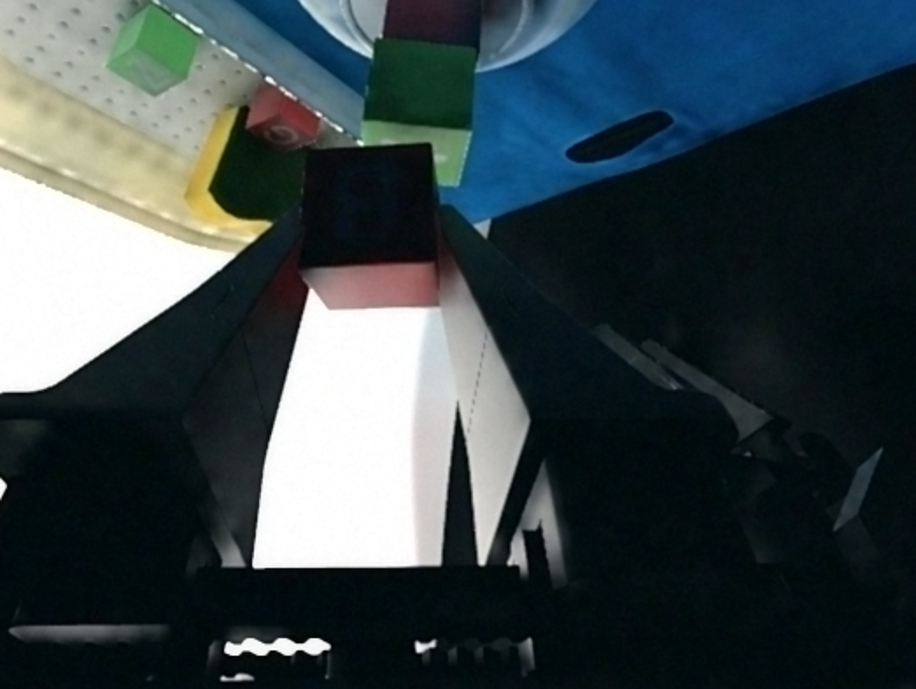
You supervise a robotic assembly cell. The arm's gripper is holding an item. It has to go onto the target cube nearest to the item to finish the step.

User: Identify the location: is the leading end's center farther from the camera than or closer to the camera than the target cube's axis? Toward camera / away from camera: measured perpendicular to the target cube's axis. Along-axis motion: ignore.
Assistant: Closer

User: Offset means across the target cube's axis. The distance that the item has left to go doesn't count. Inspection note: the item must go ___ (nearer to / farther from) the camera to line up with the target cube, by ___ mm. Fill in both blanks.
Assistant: Farther from, 14 mm

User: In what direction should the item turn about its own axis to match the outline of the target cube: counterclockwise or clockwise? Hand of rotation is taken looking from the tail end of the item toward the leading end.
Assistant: Clockwise

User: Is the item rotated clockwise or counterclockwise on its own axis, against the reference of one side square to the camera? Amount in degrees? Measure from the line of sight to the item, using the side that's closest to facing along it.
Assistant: Counterclockwise, 10 deg

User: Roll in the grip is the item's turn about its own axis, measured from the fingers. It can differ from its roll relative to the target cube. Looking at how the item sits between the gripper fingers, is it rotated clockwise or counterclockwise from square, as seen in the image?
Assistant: Counterclockwise

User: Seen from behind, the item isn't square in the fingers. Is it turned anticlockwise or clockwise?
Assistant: anticlockwise
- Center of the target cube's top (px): [413, 156]
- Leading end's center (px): [378, 177]
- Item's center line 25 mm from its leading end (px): [375, 270]
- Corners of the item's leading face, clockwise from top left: [304, 147], [432, 140], [440, 202], [333, 207]
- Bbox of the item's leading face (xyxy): [304, 140, 440, 207]
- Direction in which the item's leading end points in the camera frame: [0.00, -0.89, 0.46]
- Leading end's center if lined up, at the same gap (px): [407, 206]
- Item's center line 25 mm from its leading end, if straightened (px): [365, 270]
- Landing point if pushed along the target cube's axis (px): [385, 124]
